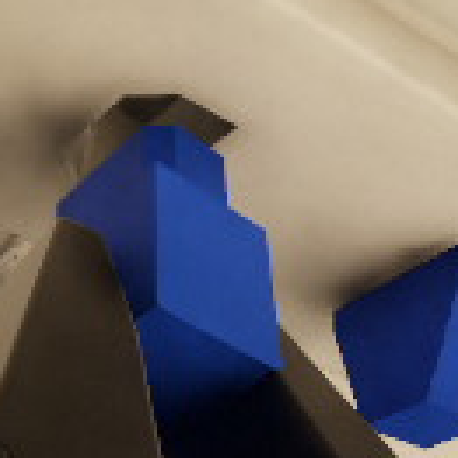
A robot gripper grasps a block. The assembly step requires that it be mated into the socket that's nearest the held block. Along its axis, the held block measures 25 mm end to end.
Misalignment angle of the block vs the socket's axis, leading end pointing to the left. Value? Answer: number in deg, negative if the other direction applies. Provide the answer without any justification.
7
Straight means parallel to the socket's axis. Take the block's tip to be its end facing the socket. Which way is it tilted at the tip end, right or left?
left
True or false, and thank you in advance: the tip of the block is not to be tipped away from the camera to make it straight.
True
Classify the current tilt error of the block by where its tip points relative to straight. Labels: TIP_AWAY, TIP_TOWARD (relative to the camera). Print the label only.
TIP_AWAY
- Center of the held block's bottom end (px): [132, 187]
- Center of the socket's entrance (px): [138, 148]
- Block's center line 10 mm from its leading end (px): [131, 264]
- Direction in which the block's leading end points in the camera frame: [-0.07, -0.55, 0.83]
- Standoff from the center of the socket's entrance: 4 mm
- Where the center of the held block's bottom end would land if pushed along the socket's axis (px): [140, 149]
